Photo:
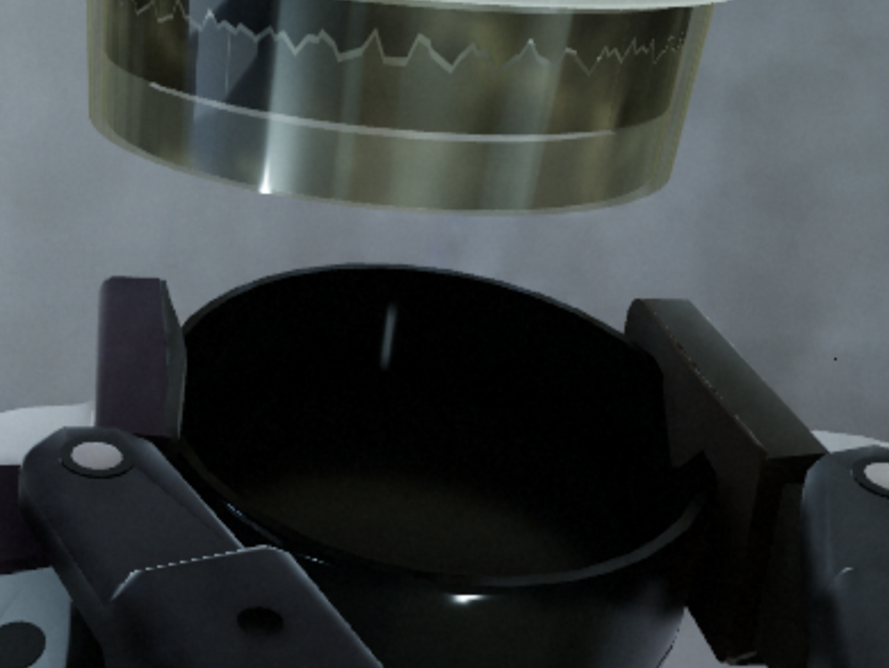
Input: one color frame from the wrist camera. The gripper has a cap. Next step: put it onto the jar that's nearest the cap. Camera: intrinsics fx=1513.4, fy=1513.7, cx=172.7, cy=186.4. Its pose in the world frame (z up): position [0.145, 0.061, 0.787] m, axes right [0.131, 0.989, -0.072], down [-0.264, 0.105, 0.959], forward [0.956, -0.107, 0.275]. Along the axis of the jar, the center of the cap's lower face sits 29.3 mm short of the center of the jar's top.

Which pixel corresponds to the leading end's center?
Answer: x=430, y=398

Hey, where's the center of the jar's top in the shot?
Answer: x=373, y=130

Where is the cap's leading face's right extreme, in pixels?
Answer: x=719, y=444

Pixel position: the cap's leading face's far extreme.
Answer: x=442, y=266

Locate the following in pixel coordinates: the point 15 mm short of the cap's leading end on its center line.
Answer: x=410, y=520

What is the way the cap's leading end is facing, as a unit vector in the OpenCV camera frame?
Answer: [0.06, -0.89, -0.45]

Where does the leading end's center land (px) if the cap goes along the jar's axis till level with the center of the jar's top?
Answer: x=468, y=107

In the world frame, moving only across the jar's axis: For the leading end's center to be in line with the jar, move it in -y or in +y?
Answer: -y

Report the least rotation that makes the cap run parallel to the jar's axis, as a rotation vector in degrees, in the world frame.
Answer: [-1, -11, 0]

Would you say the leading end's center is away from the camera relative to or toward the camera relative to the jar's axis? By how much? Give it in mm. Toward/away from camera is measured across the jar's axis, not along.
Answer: away, 14 mm

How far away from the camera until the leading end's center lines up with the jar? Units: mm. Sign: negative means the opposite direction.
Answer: -14

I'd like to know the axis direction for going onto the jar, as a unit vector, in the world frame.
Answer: [0.00, 0.00, -1.00]

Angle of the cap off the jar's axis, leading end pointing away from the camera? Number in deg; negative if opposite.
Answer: -10.5
